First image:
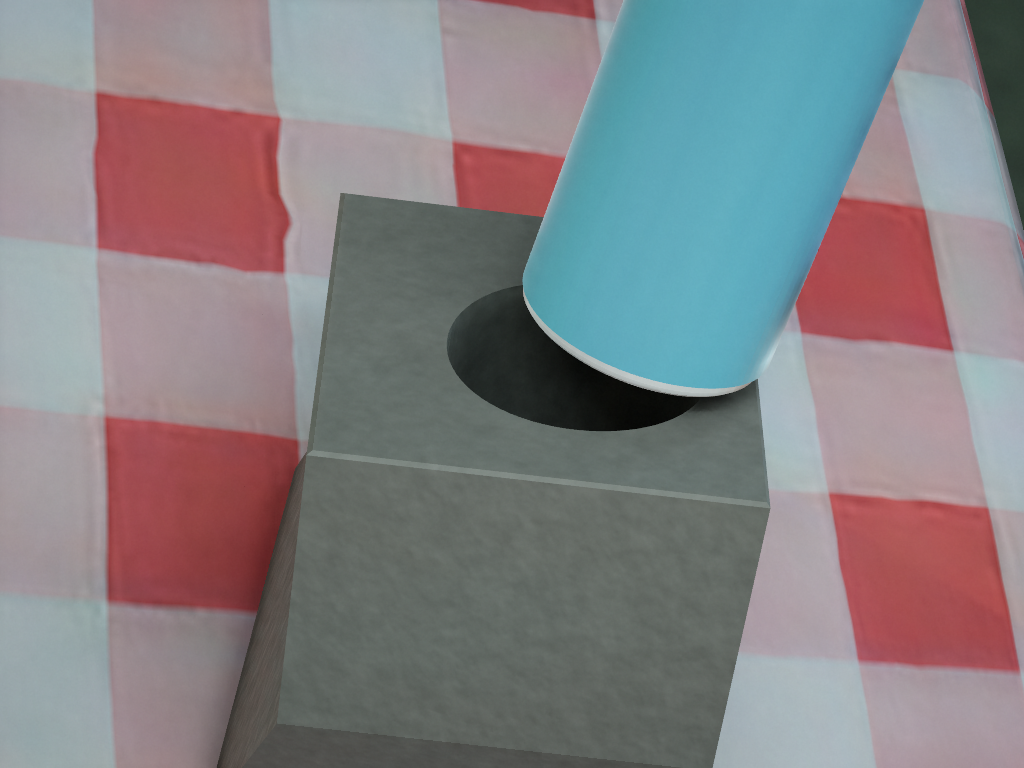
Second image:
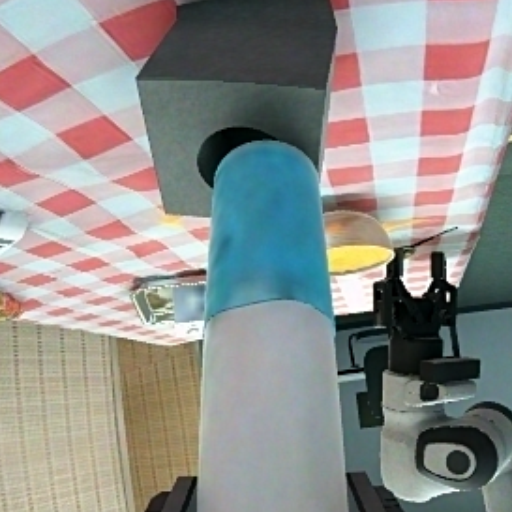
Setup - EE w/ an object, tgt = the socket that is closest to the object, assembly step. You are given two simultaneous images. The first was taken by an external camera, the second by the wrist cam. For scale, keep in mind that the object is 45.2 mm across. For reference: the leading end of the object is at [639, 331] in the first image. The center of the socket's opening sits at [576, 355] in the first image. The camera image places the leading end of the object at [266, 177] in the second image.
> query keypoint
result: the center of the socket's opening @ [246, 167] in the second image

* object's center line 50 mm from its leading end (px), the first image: [738, 81]
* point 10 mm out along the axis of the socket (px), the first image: [585, 307]
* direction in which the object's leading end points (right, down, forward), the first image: [-0.30, 0.82, 0.49]
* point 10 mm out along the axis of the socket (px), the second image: [241, 181]
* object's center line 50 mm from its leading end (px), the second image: [267, 259]
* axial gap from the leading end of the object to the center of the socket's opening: 6 mm
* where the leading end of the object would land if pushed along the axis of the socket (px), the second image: [268, 168]
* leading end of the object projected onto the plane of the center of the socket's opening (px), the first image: [633, 361]
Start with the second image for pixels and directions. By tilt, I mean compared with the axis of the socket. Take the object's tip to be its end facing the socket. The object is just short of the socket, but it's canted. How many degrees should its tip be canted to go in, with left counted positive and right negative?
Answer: -9°
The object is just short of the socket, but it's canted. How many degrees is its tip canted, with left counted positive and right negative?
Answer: +9°
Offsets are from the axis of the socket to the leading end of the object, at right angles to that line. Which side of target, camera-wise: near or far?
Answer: Near.
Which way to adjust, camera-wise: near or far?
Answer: Far.
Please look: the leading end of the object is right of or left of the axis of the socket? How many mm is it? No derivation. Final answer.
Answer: right, 10 mm
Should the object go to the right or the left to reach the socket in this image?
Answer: The left
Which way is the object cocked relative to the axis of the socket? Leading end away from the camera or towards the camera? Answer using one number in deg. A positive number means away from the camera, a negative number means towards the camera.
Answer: 5
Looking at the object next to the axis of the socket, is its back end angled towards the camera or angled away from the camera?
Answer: towards
